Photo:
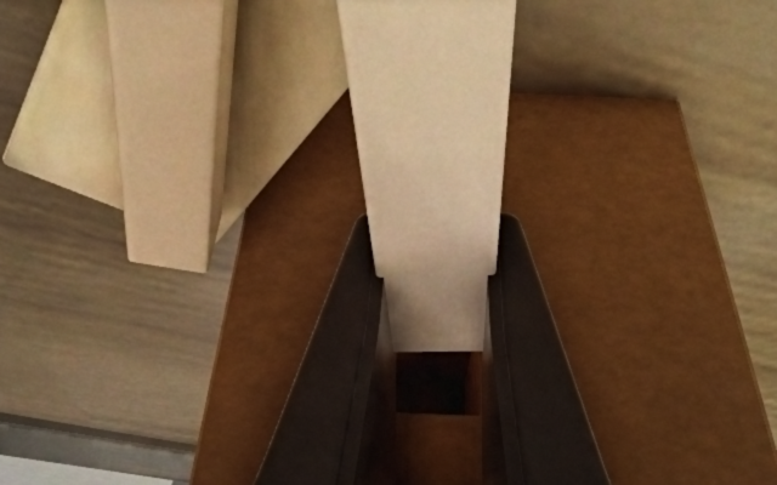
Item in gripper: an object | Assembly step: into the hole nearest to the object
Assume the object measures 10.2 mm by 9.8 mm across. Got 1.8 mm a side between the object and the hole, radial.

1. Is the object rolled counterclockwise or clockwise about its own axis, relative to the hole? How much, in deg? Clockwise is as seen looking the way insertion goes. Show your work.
Across its leading end, its midline runs from [388, 311] to [488, 310]
Matched to the hole, that would run from [388, 311] to [488, 311]
So it's rolled about 1° counterclockwise
So: Counterclockwise, 1°

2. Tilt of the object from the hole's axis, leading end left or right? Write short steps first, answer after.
Leading end at [438, 311]
30 mm back along its center line: [430, 83]
If it were straight, that would be at [469, 86]
The difference has a component of 38.6 px left
At about 14.22 px/mm, that's 38.6 / 14.22 = 2.7 mm
Its tail end leans asin(2.7 / 30) = 5° that way, so its leading end points right
So: Right

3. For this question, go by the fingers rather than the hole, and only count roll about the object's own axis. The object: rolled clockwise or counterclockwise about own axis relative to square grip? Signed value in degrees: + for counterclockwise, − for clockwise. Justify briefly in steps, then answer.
Across its leading end, its midline runs from [388, 311] to [488, 310]
Square in the fingers, that would run from [388, 310] to [488, 311]
So it's rolled about 1° counterclockwise
So: 1

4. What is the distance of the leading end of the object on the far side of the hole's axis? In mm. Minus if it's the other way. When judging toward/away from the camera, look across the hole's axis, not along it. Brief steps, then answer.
Leading end at [438, 311], hole at [422, 361]
Gap along the axis ≈ 14.6 mm
Pushed straight in, it lands at [429, 375]
Its miss has a component of 13.0 px to the near side
Scale that way ≈ 7.55 px/mm
Offset = 13.0 / 7.55 = 1.7 mm
So: -1.7

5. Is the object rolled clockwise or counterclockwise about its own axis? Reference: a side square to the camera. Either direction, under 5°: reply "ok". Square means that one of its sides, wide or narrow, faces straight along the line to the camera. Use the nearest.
ok

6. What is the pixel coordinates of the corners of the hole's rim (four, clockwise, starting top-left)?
[368, 311], [478, 316], [481, 416], [361, 410]

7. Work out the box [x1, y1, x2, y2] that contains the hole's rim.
[361, 311, 481, 416]

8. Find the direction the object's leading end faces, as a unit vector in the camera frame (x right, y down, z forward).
[0.07, 0.61, 0.79]

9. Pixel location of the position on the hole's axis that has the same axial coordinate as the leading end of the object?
[430, 295]
